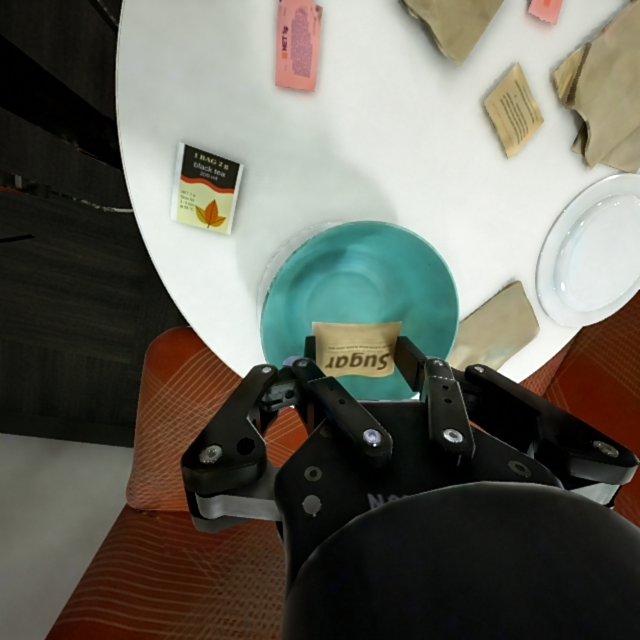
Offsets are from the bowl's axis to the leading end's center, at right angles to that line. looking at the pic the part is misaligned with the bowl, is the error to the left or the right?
to the left

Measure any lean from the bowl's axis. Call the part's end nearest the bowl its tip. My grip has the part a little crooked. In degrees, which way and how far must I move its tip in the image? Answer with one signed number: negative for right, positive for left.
7°

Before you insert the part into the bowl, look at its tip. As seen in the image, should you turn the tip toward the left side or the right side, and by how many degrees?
The left side, 7 degrees

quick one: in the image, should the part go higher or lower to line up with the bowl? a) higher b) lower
a

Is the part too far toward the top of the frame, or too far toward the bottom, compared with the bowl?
Too far toward the bottom

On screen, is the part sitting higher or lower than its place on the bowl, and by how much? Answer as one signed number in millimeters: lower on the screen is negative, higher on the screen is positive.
-8 mm

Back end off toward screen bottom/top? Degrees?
Toward screen bottom, 4°

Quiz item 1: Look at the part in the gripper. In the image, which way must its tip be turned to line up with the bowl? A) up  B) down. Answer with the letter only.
B

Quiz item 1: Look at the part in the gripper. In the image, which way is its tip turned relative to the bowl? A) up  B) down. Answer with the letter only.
A
